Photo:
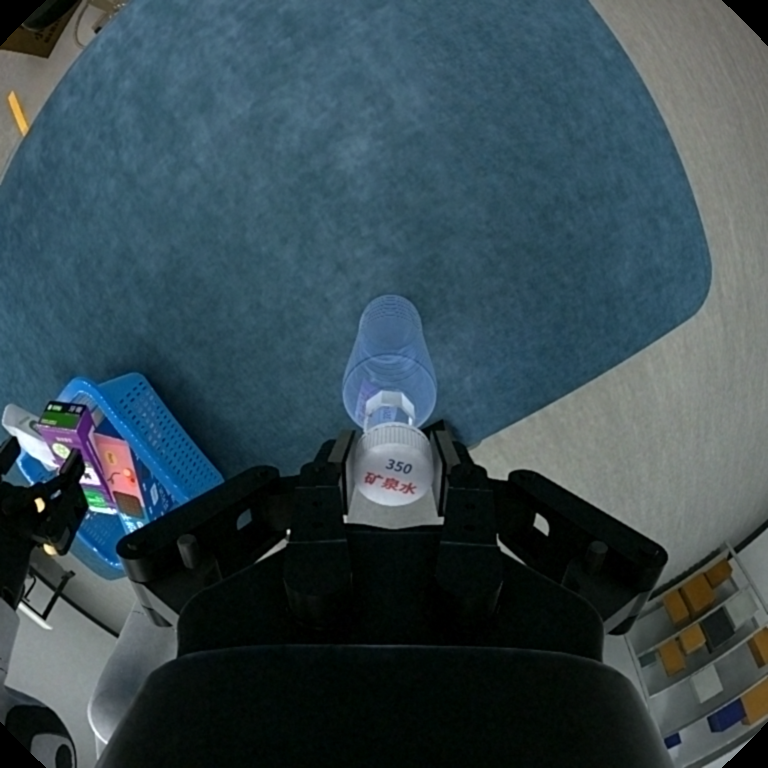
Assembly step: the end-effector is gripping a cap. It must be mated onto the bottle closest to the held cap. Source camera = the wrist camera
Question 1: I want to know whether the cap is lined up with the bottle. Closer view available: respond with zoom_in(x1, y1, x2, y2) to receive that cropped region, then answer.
zoom_in(310, 330, 480, 500)
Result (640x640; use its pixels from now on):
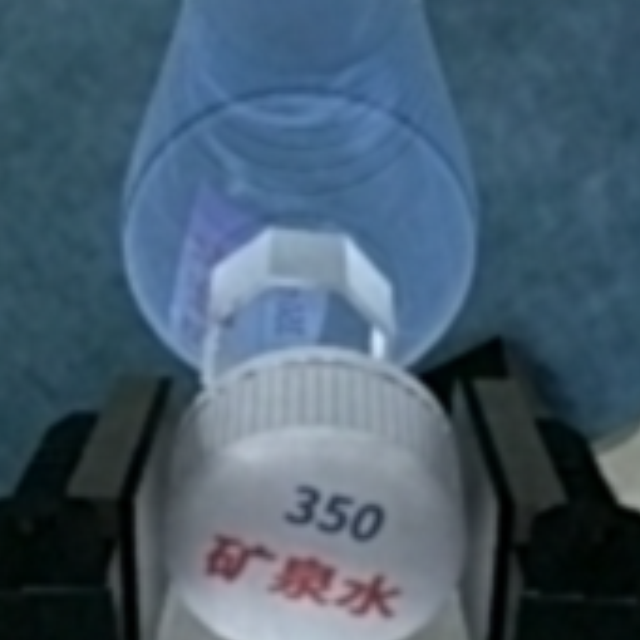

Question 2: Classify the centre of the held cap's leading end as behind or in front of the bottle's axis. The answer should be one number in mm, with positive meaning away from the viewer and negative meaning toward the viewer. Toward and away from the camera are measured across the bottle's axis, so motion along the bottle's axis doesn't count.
-5

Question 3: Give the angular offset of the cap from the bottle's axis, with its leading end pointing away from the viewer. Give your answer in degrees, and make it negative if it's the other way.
3

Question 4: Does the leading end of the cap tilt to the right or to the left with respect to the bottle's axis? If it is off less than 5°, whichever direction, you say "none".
none
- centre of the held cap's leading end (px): (315, 466)
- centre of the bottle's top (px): (297, 359)
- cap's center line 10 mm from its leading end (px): (315, 519)
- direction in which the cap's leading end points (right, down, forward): [0.03, -0.42, 0.91]
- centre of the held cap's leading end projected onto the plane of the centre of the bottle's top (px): (315, 327)
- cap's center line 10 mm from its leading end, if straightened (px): (315, 522)
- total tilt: 3°
